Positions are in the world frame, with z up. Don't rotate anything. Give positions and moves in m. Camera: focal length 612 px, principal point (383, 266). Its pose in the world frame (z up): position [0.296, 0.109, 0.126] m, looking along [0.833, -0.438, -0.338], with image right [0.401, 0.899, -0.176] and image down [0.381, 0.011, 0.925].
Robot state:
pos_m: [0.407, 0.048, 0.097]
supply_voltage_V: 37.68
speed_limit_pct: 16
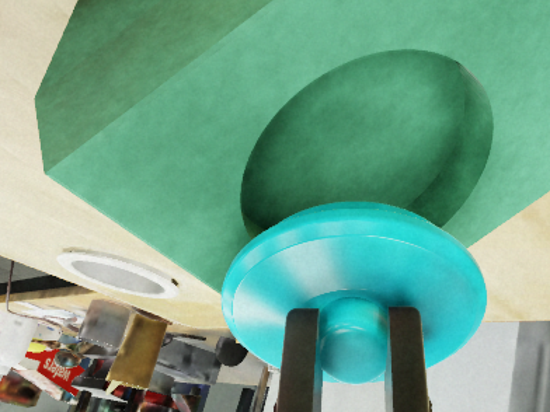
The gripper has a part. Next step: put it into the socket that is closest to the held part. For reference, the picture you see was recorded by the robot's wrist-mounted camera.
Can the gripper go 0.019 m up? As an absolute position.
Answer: [0.407, 0.048, 0.116]
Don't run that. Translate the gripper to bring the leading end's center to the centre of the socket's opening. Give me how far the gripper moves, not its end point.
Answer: [-0.011, 0.006, -0.019]
